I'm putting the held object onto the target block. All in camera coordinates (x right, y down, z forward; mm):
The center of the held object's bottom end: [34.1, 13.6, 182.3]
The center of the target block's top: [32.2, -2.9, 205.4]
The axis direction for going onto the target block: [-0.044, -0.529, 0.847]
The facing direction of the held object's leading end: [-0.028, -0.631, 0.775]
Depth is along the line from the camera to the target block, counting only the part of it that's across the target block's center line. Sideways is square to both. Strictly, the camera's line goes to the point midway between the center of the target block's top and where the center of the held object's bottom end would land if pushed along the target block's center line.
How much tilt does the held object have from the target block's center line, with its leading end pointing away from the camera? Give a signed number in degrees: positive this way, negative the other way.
-6
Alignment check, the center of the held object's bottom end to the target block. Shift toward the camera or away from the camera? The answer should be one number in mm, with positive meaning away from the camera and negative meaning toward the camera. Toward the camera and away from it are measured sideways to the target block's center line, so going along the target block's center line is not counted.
-1.9
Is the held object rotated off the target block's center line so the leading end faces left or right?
right
